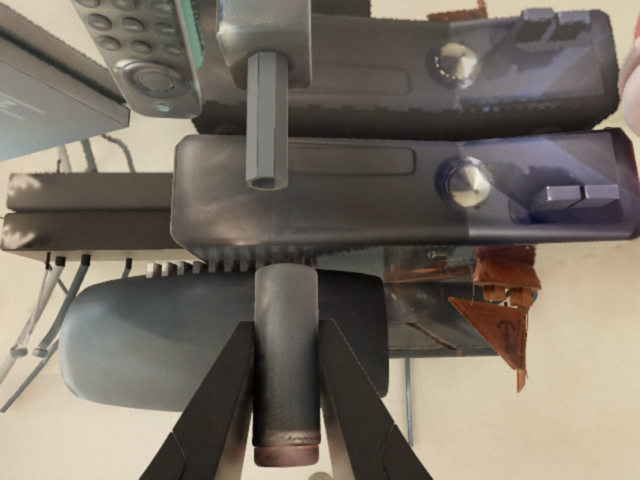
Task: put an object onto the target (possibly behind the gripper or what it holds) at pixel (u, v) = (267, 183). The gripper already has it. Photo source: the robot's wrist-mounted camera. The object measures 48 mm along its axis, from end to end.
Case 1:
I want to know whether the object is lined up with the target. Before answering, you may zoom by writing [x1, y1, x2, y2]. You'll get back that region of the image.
[90, 90, 470, 470]
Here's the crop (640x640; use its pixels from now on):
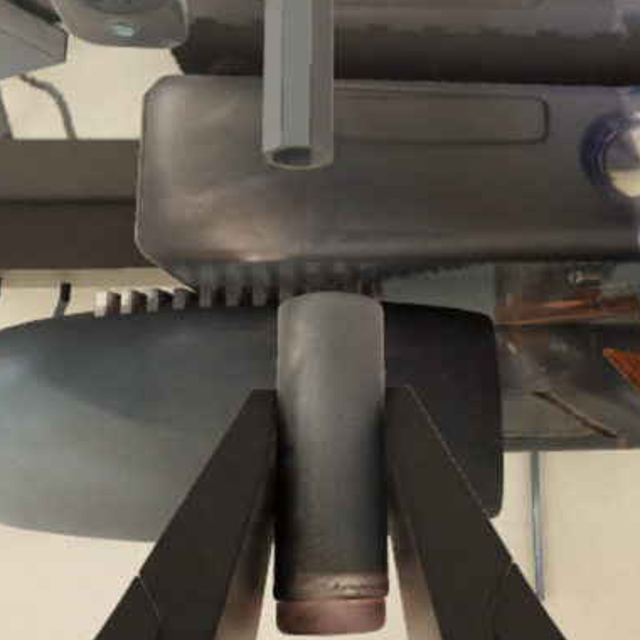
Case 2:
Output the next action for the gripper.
Tilt the object's back end 13 degrees to the far side, pivoting on its leading end. Move the object 5.6 mm left and 2.8 mm to the far side. Then slide it straight on.
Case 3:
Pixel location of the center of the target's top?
(298, 157)
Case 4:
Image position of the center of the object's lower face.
(331, 310)
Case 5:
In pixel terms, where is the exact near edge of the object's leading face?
(332, 291)
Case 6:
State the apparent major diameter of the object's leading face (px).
104 px
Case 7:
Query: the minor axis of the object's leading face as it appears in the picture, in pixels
36 px
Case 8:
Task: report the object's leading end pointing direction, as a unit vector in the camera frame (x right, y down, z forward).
[-0.03, -0.91, 0.42]
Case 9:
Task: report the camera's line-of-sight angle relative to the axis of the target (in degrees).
71 degrees
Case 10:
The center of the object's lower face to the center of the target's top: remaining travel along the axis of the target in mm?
27.4 mm
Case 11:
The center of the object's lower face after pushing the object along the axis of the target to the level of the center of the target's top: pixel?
(330, 152)
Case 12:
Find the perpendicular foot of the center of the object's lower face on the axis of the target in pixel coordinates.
(297, 313)
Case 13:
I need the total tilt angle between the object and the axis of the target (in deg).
13 degrees
